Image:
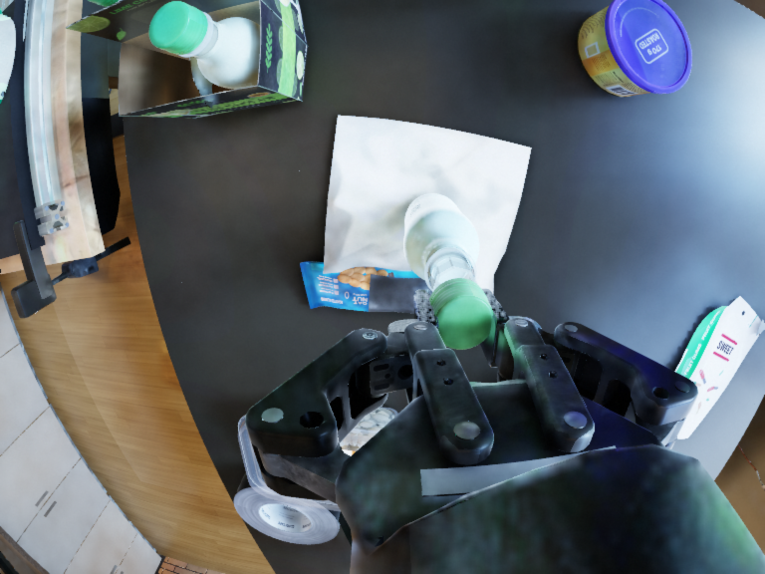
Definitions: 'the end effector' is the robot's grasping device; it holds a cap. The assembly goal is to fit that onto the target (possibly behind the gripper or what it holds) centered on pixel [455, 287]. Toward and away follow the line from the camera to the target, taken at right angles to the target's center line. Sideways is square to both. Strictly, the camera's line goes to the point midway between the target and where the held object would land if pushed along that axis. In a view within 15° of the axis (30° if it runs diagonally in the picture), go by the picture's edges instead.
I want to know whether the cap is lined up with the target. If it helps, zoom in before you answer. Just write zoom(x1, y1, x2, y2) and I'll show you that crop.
zoom(390, 240, 510, 360)
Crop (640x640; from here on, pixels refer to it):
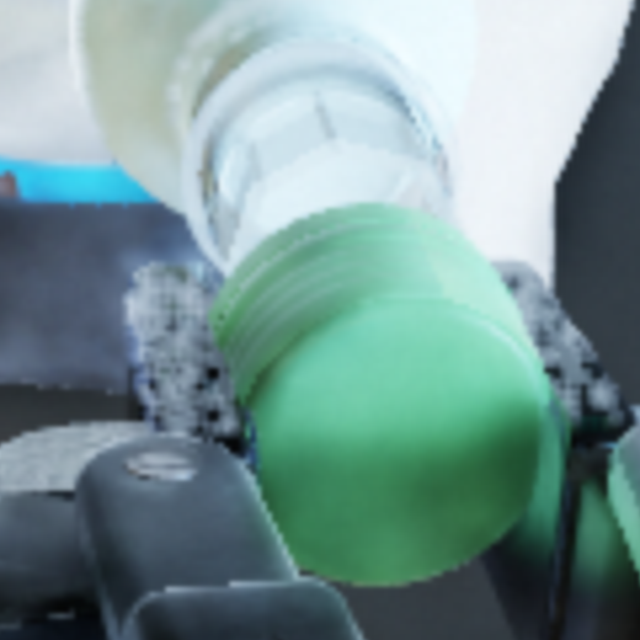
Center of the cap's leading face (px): [357, 347]
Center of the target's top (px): [347, 255]
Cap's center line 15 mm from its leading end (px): [391, 436]
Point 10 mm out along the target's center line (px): [362, 302]
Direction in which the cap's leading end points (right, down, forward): [0.01, -0.40, 0.92]
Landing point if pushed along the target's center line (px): [348, 317]
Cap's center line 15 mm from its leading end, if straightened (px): [381, 430]

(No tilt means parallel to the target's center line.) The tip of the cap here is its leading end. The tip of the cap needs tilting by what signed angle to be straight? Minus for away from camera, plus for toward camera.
-3°

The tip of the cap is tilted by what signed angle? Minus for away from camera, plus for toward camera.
+3°

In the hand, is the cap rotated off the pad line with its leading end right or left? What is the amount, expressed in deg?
0°

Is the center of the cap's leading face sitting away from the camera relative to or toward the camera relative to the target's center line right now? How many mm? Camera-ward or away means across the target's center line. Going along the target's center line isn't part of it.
Away, 5.4 mm

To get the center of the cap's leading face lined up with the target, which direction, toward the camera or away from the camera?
Toward
